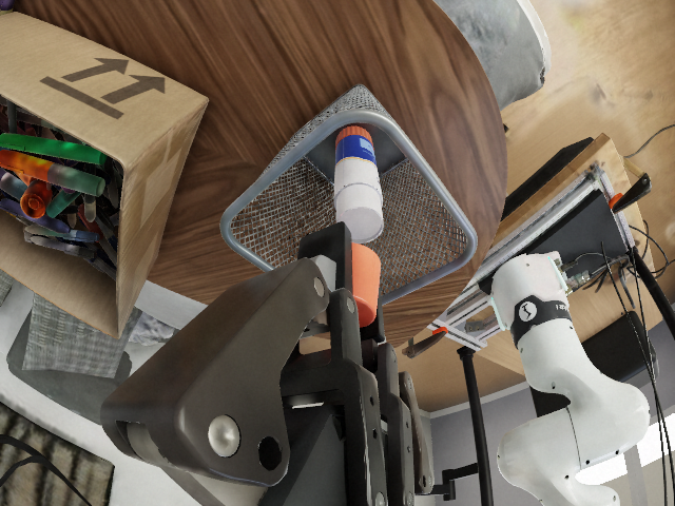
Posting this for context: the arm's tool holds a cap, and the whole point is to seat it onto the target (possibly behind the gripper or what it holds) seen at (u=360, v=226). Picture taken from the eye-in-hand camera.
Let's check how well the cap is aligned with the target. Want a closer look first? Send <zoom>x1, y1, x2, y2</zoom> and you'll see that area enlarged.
<zoom>280, 190, 410, 320</zoom>
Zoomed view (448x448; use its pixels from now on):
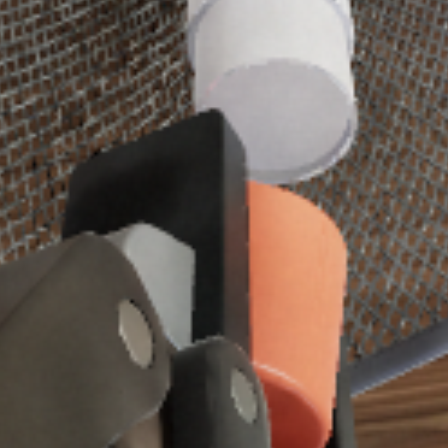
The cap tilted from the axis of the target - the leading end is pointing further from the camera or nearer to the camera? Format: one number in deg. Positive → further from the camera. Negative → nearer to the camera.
-4.2
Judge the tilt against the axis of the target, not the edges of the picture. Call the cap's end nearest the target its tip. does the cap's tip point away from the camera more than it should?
no
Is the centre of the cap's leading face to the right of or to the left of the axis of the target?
Left
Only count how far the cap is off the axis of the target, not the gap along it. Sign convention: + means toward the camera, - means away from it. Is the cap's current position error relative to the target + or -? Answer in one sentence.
The error is -.
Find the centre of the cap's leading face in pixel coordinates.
x=242, y=250
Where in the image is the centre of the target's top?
x=275, y=124
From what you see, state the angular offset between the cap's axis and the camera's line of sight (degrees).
50.8°
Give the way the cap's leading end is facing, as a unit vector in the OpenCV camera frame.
[0.15, -0.75, 0.65]
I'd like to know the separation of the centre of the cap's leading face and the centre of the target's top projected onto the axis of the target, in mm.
21.8 mm
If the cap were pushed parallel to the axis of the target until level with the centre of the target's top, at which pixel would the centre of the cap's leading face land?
x=240, y=140
